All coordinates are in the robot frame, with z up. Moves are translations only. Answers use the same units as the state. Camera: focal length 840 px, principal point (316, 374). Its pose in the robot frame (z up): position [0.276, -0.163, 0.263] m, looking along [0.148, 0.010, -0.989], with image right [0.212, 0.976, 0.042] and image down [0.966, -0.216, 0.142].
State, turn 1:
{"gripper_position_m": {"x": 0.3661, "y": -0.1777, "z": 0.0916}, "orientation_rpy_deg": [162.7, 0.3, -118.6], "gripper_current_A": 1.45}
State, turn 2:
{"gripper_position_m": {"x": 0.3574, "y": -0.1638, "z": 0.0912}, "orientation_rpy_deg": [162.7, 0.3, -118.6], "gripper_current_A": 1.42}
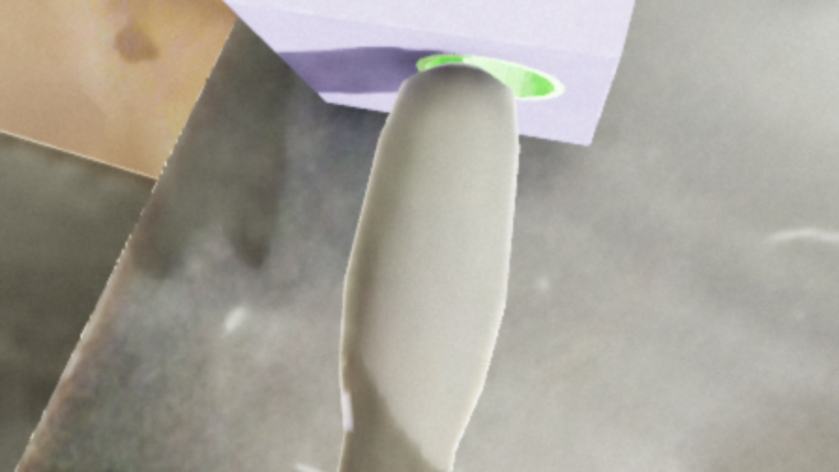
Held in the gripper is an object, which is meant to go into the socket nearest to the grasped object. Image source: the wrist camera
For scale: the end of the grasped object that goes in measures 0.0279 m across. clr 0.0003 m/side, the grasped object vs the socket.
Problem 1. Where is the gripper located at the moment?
{"x": 0.3574, "y": -0.1638, "z": 0.0912}
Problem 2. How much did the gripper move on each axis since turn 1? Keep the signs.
{"x": -0.0087, "y": 0.0139, "z": -0.0004}
